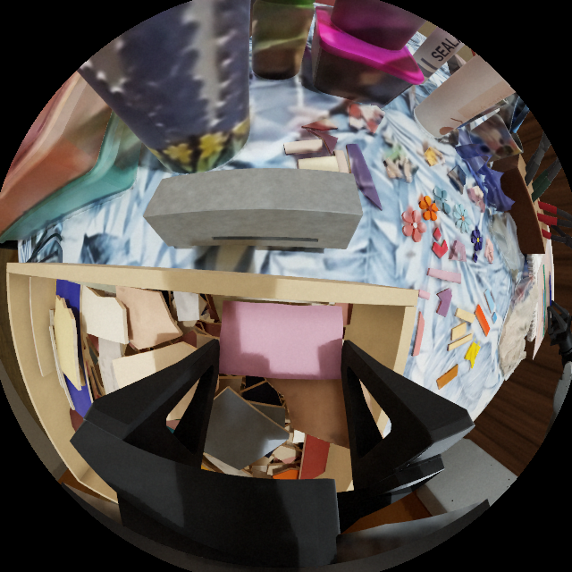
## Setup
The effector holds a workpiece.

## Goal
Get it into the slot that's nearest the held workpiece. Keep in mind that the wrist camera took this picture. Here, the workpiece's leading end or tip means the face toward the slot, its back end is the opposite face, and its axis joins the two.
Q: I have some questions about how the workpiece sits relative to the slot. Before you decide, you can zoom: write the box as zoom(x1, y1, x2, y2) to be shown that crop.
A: zoom(130, 160, 420, 450)
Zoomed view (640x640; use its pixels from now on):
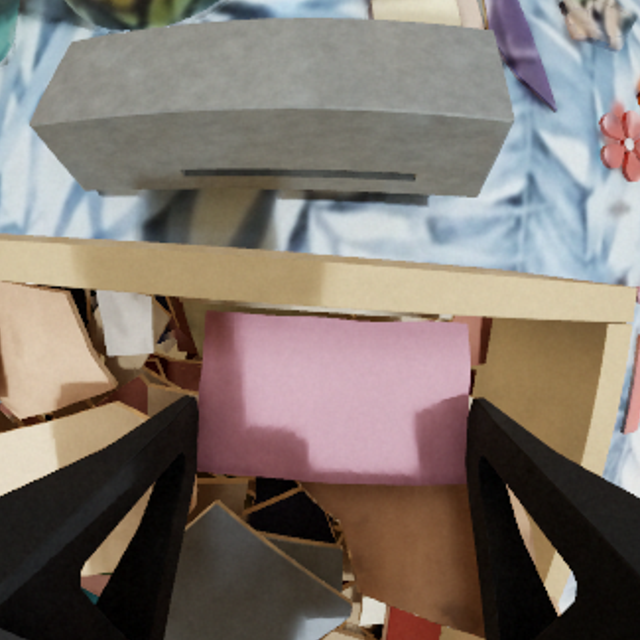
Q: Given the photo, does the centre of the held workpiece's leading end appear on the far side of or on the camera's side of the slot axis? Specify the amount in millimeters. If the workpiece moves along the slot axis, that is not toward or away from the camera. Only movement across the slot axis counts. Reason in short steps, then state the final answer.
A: Leading end at (336, 317), slot at (295, 173)
Gap along the axis ≈ 42.2 mm
Pushed straight in, it lands at (343, 178)
Its miss has a component of 1.5 px away from the camera
Scale that way ≈ 1.88 px/mm
Offset = 1.5 / 1.88 = 0.8 mm
So: far side, 0.8 mm
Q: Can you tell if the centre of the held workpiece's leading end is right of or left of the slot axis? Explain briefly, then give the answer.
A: Leading end at (336, 317), slot at (295, 173)
Gap along the axis ≈ 42.2 mm
Pushed straight in, it lands at (343, 178)
Its miss has a component of 48.8 px right
Scale that way ≈ 3.42 px/mm
Offset = 48.8 / 3.42 = 14.3 mm
So: right
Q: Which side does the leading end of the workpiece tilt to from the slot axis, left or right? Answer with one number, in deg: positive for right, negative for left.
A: -1
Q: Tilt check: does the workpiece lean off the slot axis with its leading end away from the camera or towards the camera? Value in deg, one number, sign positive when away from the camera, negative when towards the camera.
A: -9
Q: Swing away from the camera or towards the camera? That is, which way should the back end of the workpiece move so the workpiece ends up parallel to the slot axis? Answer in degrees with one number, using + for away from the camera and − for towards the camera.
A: -9
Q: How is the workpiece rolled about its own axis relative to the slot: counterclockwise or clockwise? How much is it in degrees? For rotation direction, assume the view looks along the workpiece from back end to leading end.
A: clockwise, 1 deg
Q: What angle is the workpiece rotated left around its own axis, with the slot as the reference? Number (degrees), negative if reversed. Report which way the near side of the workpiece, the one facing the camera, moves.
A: -1
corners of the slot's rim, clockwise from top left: (179, 169), (416, 173), (414, 181), (183, 176)
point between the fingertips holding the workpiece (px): (332, 418)
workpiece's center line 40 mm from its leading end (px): (330, 472)
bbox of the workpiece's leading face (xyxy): [206, 310, 467, 322]
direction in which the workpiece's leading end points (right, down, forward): [0.04, -0.98, 0.20]
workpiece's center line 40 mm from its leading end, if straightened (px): (328, 476)
